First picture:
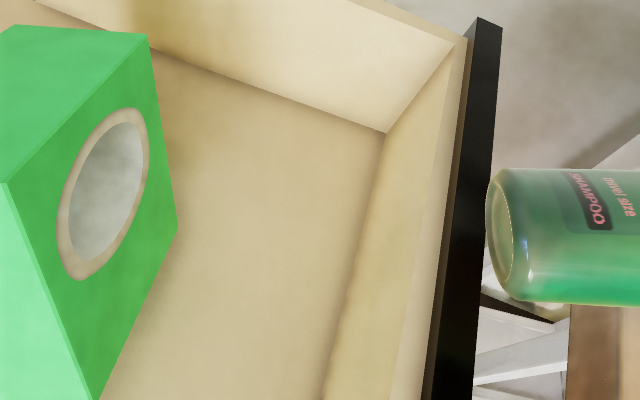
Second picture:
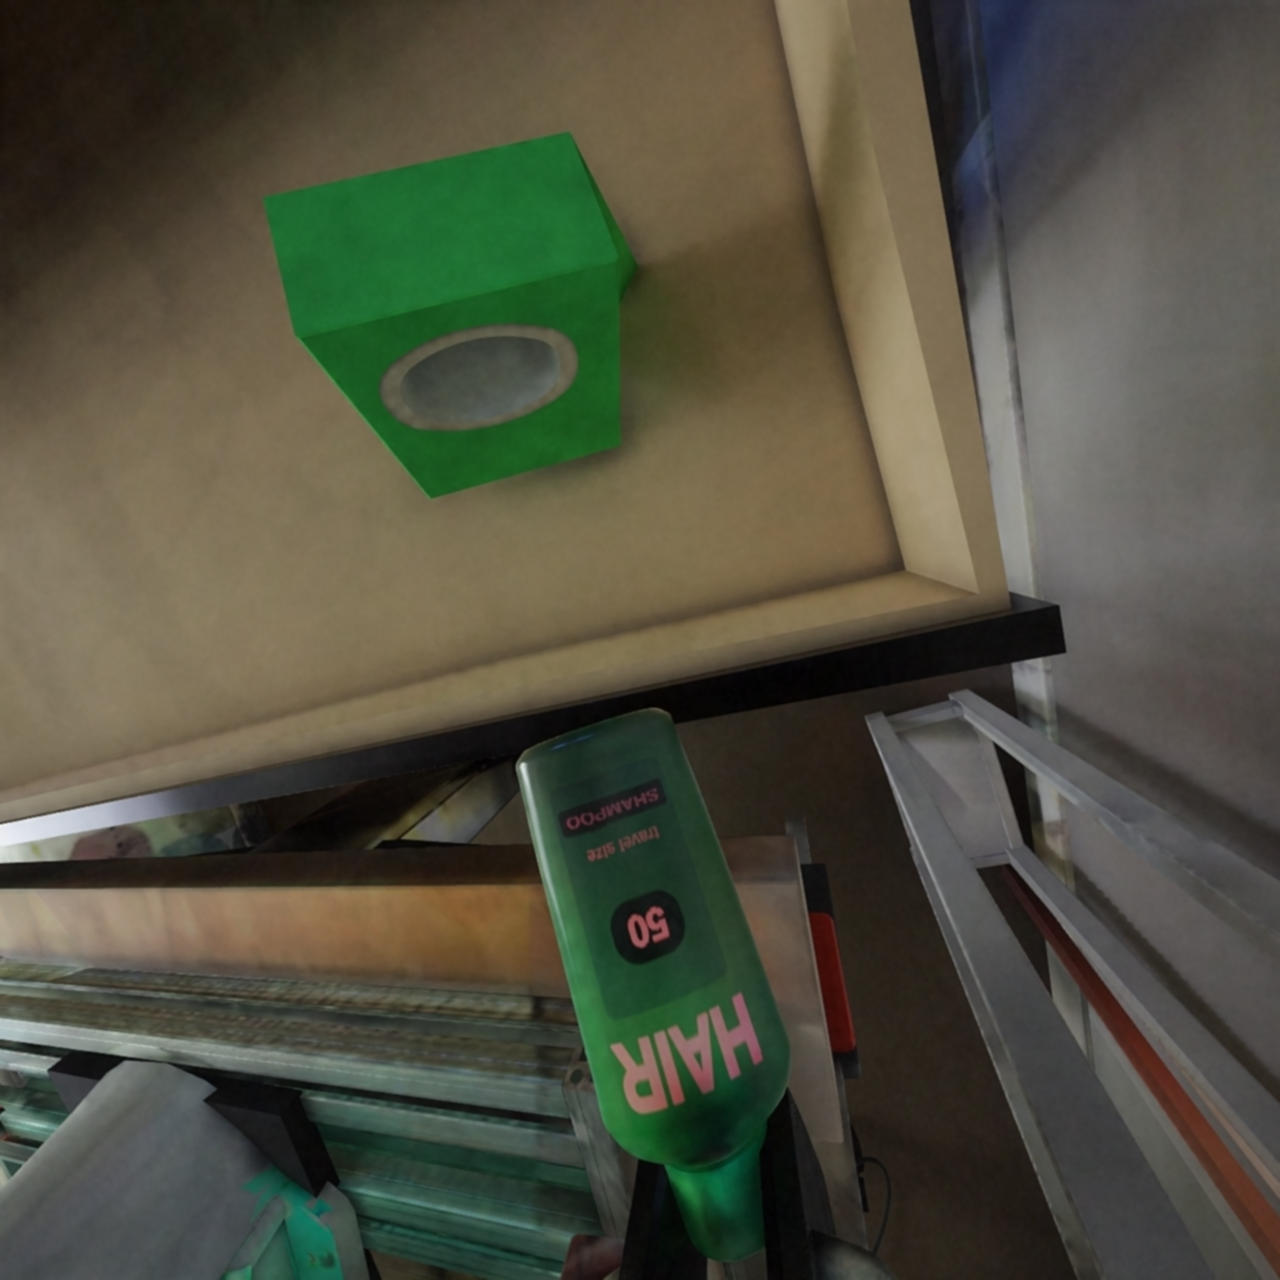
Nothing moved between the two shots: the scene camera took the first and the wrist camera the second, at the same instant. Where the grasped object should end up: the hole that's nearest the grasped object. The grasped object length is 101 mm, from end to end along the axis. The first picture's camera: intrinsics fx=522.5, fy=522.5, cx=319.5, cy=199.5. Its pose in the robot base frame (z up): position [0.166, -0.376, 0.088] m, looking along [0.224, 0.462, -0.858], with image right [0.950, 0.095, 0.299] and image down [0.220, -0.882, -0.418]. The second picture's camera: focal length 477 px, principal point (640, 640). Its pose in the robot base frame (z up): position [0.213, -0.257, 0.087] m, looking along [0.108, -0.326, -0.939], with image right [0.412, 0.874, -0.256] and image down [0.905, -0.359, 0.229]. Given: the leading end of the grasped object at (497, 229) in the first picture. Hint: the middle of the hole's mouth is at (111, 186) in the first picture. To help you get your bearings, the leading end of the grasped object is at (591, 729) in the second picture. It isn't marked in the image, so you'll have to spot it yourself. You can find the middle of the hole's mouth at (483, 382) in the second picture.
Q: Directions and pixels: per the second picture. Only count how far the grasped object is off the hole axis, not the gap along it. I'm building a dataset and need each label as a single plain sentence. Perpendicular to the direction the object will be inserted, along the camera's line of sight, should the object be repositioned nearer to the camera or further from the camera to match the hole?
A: It should be repositioned nearer to the camera.

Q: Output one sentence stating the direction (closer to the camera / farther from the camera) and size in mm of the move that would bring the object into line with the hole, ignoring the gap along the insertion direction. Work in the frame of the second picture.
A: Move it 3.0 mm closer to the camera.

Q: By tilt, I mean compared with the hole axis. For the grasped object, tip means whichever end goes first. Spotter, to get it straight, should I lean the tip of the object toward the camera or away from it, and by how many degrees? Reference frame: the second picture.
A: Toward the camera, 4°

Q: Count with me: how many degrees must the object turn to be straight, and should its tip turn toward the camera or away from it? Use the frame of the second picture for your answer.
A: 4 degrees, toward the camera.

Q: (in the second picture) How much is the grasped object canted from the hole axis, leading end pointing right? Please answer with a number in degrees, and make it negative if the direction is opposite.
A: 0
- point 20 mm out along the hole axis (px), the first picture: (185, 193)
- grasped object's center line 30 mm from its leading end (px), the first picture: (618, 234)
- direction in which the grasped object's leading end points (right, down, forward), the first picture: [-1.00, -0.03, 0.08]
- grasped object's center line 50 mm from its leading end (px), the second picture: (656, 941)
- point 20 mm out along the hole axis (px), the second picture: (502, 443)
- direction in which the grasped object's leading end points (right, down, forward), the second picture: [-0.32, -0.92, 0.24]
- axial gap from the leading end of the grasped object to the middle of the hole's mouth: 102.0 mm
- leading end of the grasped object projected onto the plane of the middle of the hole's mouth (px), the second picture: (485, 390)
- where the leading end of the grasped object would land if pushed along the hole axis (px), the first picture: (112, 196)
